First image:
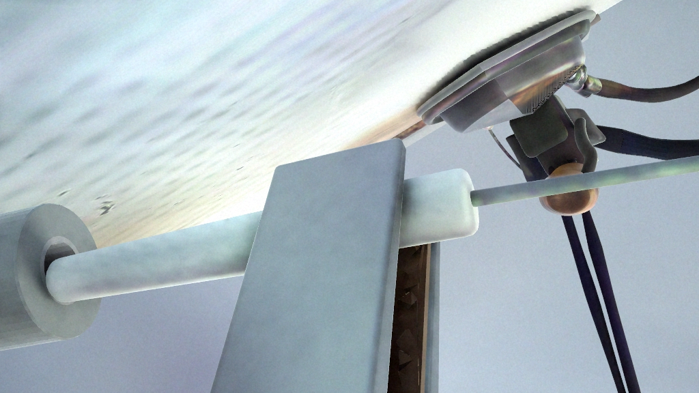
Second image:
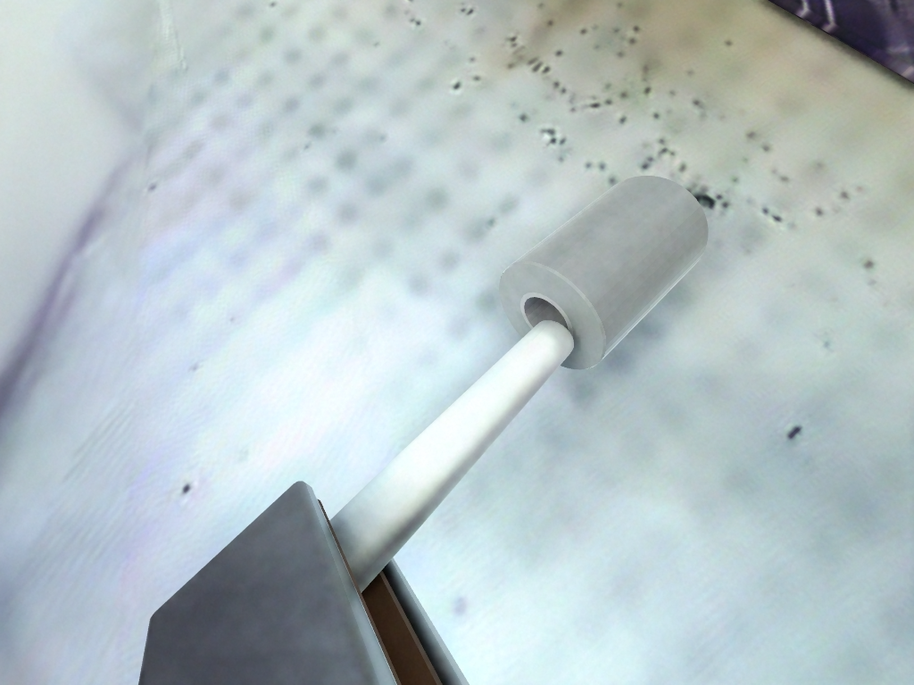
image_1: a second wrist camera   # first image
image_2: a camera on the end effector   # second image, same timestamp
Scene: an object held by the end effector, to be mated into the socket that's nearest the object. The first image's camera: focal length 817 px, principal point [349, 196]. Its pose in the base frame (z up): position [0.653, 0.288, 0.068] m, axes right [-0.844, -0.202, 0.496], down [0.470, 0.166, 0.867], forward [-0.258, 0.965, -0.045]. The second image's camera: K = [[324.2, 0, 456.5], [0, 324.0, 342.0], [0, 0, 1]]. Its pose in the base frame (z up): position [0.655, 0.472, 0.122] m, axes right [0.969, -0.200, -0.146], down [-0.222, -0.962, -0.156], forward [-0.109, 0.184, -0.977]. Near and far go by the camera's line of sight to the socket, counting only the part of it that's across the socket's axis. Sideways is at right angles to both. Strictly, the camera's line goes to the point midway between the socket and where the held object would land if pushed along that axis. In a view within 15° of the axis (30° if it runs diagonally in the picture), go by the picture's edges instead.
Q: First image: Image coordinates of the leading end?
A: [57, 281]
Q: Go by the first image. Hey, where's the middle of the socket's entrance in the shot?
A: [63, 270]
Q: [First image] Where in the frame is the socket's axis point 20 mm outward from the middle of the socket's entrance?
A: [138, 255]
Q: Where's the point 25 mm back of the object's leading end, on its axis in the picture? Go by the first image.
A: [151, 263]
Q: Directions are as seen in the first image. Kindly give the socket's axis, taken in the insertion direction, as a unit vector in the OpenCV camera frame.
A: [-0.94, 0.19, 0.27]
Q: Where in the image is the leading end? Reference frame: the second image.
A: [558, 333]
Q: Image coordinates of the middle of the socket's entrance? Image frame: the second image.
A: [545, 319]
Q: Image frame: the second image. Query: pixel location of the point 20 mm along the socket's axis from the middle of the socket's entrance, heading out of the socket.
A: [487, 370]
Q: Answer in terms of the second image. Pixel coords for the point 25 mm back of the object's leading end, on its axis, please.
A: [487, 408]
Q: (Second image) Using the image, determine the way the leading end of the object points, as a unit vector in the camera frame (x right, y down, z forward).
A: [0.70, -0.64, 0.32]
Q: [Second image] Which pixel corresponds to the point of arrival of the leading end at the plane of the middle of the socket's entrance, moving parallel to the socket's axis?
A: [562, 330]
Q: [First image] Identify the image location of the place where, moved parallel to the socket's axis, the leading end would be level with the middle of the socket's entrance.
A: [52, 282]
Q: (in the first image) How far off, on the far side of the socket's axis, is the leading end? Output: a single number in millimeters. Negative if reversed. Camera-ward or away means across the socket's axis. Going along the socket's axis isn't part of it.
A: -4.5
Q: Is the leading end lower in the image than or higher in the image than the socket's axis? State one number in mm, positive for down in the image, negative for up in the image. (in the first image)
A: 2.2
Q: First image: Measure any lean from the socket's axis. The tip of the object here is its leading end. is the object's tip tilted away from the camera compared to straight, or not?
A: yes
